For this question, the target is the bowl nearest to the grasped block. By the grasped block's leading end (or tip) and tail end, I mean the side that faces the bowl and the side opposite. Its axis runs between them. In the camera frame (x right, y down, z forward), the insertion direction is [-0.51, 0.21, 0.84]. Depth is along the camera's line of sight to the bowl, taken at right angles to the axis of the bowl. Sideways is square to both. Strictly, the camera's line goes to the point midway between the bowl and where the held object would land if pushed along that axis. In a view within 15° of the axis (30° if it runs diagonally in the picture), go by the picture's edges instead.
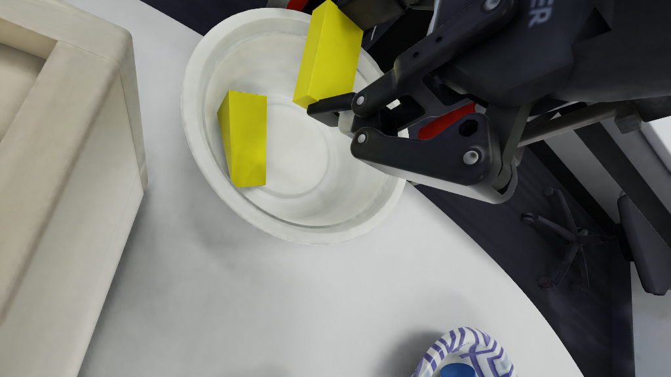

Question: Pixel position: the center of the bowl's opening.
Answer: [319, 120]
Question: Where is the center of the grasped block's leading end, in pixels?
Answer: [321, 68]
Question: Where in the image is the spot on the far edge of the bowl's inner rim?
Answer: [370, 64]
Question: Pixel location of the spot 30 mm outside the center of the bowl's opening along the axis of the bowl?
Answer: [344, 98]
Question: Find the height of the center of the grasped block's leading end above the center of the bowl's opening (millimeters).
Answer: 13.3
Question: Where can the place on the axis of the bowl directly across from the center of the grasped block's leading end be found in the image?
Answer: [329, 111]
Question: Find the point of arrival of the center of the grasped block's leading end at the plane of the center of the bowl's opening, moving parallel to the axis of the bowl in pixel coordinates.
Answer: [312, 79]
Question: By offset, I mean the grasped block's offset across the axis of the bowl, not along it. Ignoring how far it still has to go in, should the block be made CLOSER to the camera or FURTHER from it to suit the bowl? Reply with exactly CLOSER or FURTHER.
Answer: CLOSER
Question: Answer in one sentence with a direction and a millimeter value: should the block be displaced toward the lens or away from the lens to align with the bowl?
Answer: It should be displaced 18.5 mm toward the lens.
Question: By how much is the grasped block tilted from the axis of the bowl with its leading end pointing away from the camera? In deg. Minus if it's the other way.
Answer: 0
